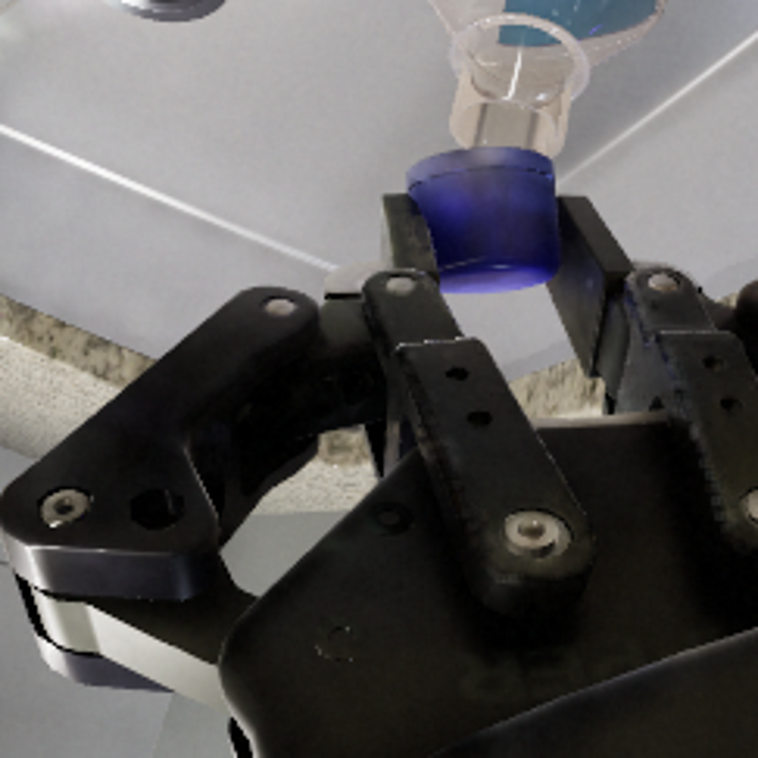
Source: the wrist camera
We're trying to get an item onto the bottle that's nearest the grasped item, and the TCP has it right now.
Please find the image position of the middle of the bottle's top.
(507, 132)
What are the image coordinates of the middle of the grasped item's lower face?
(479, 171)
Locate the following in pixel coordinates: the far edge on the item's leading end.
(471, 192)
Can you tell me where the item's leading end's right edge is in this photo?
(552, 167)
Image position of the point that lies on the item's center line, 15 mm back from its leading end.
(484, 242)
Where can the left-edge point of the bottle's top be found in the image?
(449, 121)
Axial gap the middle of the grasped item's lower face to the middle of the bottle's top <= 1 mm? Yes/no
no
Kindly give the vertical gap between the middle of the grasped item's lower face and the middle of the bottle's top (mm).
11.5
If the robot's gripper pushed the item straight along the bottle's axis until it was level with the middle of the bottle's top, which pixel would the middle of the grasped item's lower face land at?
(489, 126)
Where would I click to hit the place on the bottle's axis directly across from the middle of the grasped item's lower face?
(498, 177)
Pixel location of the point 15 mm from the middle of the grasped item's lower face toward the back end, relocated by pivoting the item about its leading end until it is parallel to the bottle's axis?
(466, 234)
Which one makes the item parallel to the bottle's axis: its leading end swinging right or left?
right
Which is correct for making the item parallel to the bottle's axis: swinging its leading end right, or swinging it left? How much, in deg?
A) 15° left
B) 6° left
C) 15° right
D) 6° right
C
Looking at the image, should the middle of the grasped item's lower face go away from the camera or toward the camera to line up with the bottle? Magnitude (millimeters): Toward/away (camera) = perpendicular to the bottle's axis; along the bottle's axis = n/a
1.1 mm away
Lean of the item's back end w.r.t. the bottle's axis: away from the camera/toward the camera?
away
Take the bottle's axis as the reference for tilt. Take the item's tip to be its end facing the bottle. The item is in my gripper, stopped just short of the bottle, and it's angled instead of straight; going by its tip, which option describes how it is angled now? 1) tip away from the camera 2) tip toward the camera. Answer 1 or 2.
2
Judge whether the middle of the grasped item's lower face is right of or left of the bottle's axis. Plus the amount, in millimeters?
4.0 mm left
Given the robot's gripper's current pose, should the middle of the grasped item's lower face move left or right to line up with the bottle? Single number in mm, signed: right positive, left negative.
4.0
